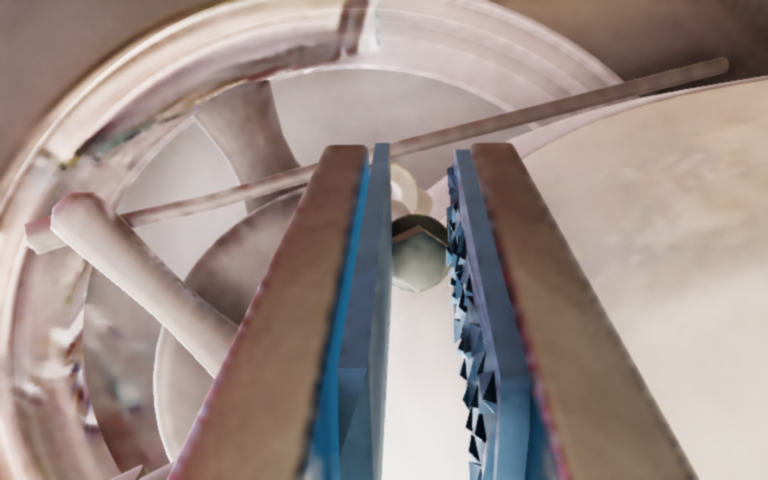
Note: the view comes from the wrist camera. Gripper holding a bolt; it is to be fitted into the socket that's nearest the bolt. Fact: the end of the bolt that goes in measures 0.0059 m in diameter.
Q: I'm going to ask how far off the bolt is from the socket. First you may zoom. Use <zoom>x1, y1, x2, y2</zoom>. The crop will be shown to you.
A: <zoom>340, 160, 440, 260</zoom>
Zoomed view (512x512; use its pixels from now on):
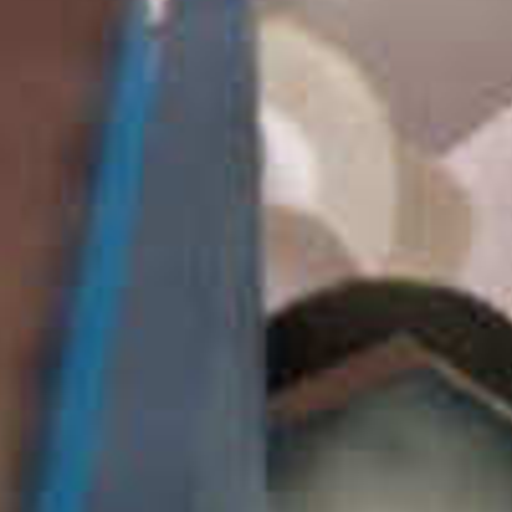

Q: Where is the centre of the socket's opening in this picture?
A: [230, 184]

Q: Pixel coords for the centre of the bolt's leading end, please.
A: [274, 277]

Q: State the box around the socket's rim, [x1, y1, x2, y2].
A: [154, 108, 306, 260]

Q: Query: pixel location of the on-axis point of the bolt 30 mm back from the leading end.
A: [365, 444]

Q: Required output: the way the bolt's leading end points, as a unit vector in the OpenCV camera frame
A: [-0.08, -0.21, 0.97]

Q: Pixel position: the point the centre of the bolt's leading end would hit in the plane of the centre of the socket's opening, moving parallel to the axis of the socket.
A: [256, 251]

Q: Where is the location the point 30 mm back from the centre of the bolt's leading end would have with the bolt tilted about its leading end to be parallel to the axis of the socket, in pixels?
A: [338, 372]

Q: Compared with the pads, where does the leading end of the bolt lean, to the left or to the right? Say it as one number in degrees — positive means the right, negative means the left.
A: -7.0

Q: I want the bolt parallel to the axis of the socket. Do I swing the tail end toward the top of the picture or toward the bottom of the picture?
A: up

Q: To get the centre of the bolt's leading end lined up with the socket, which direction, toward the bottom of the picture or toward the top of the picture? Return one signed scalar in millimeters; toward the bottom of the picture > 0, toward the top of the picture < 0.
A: -2.8
